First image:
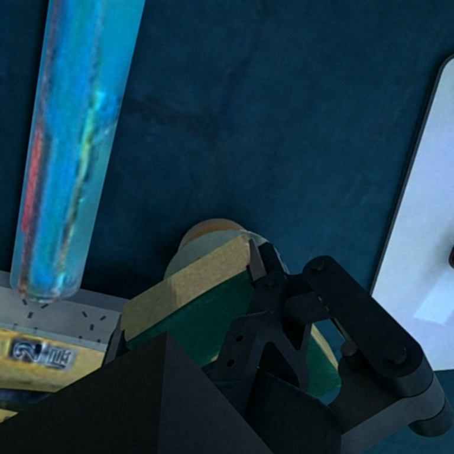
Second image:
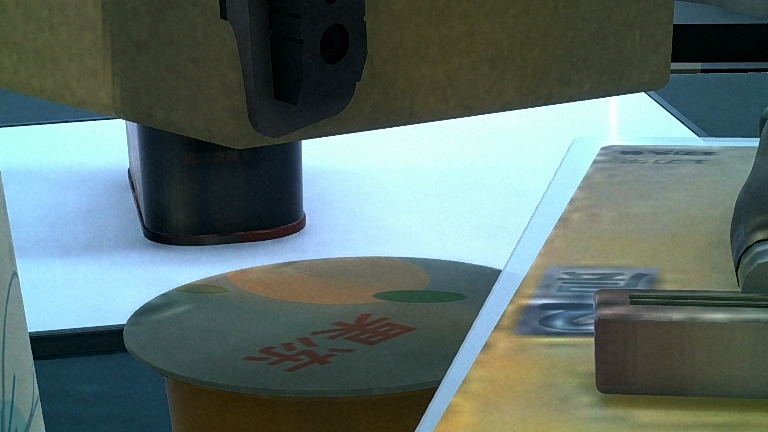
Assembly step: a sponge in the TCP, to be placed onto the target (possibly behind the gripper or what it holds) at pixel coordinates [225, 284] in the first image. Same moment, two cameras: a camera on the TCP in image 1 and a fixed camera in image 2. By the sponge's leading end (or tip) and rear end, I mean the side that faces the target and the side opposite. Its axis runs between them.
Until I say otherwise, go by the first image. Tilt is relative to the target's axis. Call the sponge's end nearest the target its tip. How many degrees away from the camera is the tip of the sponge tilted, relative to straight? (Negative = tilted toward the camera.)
-6°
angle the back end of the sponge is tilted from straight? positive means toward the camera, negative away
-6°
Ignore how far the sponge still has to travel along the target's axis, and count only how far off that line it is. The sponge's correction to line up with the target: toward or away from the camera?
Away
